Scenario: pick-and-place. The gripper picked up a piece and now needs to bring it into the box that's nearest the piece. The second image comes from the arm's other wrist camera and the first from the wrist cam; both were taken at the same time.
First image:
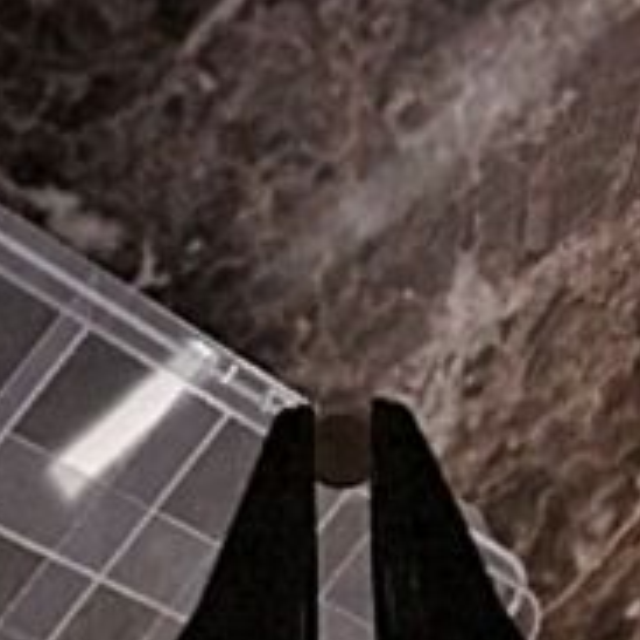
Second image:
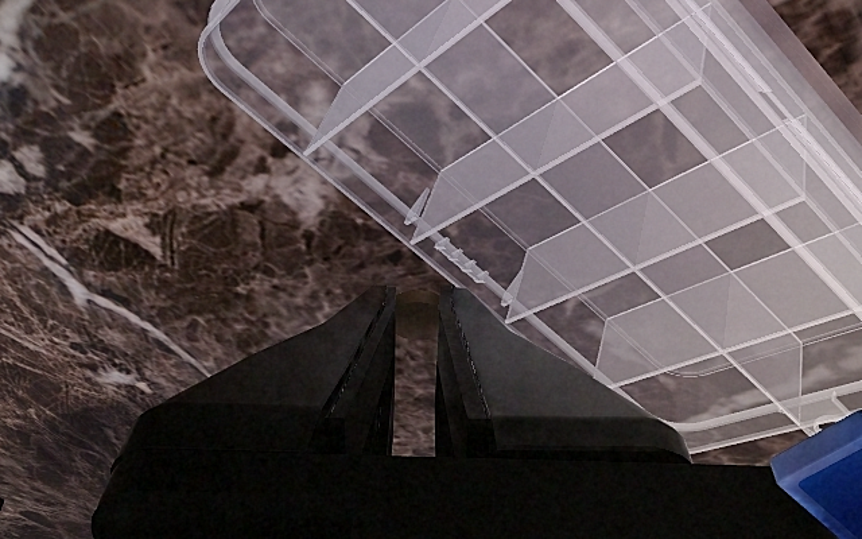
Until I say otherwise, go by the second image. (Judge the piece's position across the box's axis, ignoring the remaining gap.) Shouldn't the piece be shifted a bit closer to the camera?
Yes

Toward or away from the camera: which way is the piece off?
Away from the camera

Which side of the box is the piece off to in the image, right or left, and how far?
Left, 14.2 mm

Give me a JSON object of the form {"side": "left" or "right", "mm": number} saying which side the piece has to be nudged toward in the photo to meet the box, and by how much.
{"side": "right", "mm": 14.2}

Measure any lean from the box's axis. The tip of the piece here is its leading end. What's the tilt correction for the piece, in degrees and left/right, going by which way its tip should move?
15° right

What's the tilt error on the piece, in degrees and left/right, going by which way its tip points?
15° left

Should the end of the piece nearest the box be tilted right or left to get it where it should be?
right
